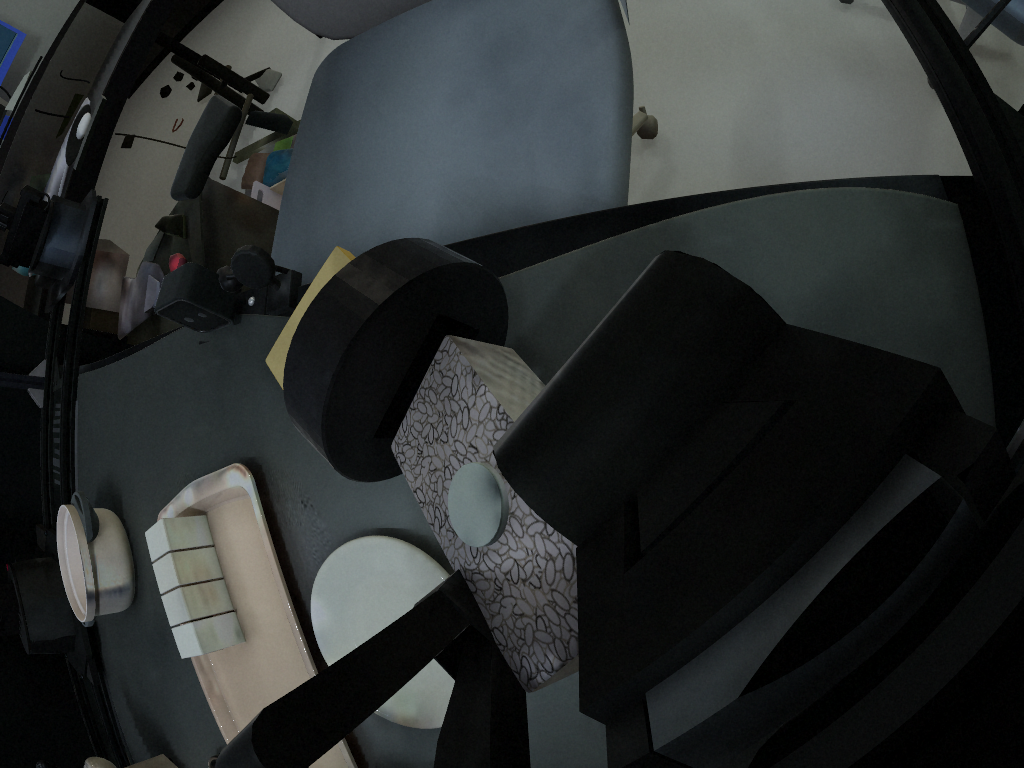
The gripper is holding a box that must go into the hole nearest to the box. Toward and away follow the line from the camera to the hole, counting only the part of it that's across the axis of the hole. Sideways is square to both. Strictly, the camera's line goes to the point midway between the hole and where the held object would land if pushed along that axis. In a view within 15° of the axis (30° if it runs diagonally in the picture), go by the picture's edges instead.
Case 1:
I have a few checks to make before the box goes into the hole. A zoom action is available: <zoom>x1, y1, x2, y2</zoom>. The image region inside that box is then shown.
<zoom>340, 200, 800, 660</zoom>
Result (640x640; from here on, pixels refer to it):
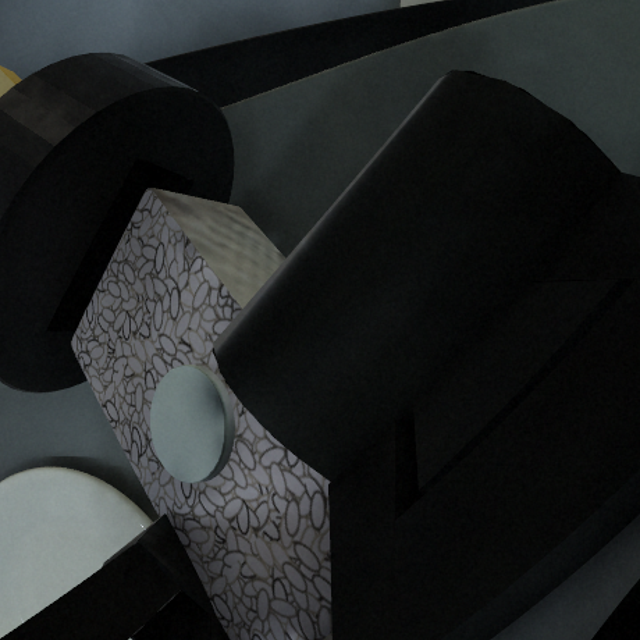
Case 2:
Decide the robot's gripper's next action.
Tilt the box's back end 15.0° toward the top of the picture and 15.2° further from the camera, pivoting on its leading end. Roll it 11.9° clockwise, as seen from its back end. Move the box 2.9 mm further from the camera. Then push it straight in.
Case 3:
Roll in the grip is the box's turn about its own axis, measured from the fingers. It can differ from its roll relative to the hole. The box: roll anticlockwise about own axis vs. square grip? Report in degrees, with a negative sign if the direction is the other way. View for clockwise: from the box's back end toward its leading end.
13.5
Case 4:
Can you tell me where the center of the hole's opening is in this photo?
(122, 252)
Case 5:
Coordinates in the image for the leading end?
(151, 274)
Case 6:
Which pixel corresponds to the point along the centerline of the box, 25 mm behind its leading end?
(212, 366)
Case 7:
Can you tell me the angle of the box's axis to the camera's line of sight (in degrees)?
47.8
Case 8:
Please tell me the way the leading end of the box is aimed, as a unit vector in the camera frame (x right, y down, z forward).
[-0.49, -0.60, 0.63]
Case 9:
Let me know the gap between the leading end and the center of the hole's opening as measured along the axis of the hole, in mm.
9.9
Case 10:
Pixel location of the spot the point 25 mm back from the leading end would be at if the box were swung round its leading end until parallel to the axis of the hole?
(252, 348)
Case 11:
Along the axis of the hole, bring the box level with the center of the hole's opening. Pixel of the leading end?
(116, 248)
